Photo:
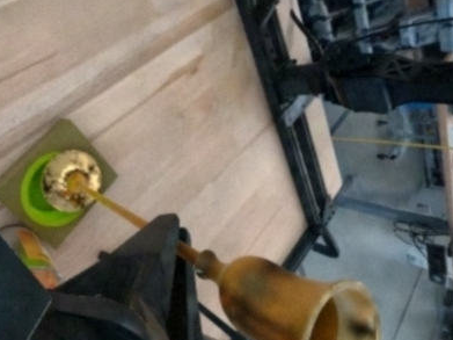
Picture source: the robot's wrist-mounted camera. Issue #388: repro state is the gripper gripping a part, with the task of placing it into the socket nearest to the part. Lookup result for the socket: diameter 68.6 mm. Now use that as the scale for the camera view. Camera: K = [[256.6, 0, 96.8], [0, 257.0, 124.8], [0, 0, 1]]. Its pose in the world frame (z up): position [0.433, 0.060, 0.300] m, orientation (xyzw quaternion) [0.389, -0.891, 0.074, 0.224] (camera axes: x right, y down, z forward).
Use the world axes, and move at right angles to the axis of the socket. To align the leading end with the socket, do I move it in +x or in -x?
+x

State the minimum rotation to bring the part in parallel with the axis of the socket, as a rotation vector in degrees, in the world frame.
[1, -7, 0]

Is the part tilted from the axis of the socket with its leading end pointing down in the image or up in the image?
Down

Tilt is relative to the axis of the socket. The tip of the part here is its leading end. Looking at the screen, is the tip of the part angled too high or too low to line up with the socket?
Too low

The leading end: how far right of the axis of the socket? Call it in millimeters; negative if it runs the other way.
+13.0

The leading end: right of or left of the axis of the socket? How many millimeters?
13.0 mm right

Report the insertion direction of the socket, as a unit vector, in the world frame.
[0.00, 0.00, -1.00]

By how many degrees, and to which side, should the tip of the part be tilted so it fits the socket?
6° to the left

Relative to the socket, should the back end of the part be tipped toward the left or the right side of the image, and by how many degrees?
Toward the right side, 6 degrees

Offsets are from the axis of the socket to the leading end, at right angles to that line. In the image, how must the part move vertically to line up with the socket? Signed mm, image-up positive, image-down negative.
-8.9 mm

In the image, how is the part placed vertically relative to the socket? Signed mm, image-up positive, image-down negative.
+8.9 mm

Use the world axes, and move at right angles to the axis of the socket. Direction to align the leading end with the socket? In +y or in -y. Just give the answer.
+y

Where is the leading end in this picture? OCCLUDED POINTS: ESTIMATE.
[71, 180]

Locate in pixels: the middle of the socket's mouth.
[59, 188]

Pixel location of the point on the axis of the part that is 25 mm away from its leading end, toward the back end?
[78, 184]

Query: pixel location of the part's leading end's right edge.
[100, 177]

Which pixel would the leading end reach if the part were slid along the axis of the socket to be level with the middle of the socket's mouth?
[70, 179]
